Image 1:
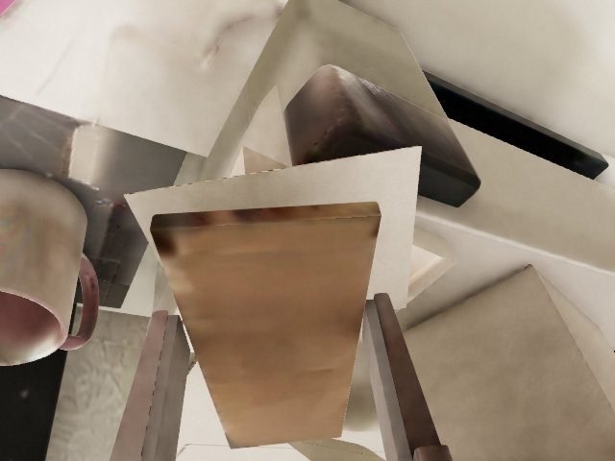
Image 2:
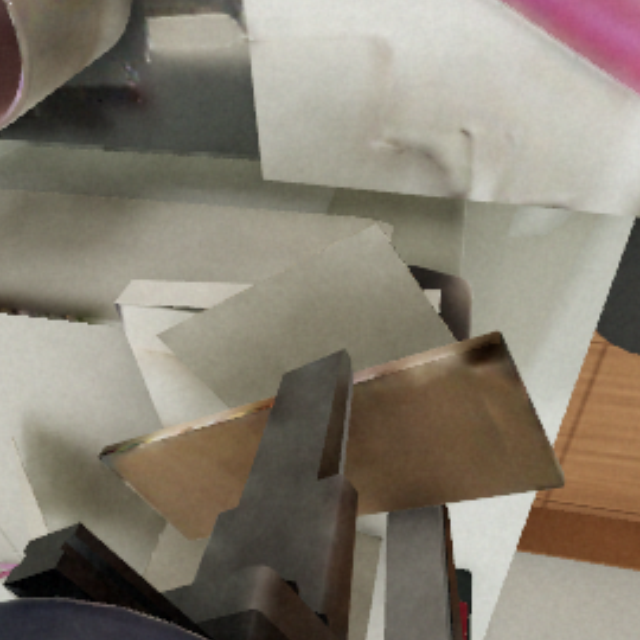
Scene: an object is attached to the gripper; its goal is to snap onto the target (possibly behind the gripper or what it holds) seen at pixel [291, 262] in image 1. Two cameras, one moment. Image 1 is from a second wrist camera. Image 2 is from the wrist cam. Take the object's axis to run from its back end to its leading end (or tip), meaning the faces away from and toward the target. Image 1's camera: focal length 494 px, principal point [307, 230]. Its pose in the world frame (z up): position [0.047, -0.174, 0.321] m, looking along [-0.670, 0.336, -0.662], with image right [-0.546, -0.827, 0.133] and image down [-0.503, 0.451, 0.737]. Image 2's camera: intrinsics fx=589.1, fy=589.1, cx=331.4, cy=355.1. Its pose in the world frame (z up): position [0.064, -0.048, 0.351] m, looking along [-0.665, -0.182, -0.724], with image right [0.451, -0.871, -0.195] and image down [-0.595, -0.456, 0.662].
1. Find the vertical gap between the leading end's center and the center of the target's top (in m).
0.043
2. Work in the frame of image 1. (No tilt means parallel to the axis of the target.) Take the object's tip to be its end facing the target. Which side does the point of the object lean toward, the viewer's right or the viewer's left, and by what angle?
The viewer's right, 3°
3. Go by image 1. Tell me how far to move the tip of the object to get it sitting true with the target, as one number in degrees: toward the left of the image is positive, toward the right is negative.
3°
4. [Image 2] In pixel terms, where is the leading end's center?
[310, 456]
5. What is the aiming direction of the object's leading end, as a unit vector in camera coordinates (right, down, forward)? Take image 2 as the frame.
[0.20, -0.61, 0.76]
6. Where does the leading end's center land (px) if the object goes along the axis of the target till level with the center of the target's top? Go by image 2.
[336, 364]
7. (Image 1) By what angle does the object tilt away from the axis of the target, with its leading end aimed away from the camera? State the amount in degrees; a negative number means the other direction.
1
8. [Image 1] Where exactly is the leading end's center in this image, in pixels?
[280, 353]
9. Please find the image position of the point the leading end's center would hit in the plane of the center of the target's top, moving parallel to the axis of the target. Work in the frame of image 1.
[270, 256]
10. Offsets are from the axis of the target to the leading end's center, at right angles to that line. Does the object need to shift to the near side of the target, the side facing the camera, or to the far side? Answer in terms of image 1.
far
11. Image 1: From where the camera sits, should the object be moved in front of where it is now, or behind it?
behind
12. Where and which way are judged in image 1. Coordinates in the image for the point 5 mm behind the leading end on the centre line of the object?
[281, 367]
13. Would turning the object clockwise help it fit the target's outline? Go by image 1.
No.
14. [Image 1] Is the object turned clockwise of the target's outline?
Yes.
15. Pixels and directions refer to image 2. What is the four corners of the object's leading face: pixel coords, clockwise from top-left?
[102, 443], [500, 327], [564, 472], [193, 536]
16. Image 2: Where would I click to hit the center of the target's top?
[334, 383]
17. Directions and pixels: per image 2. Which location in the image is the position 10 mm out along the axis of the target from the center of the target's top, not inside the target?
[329, 402]
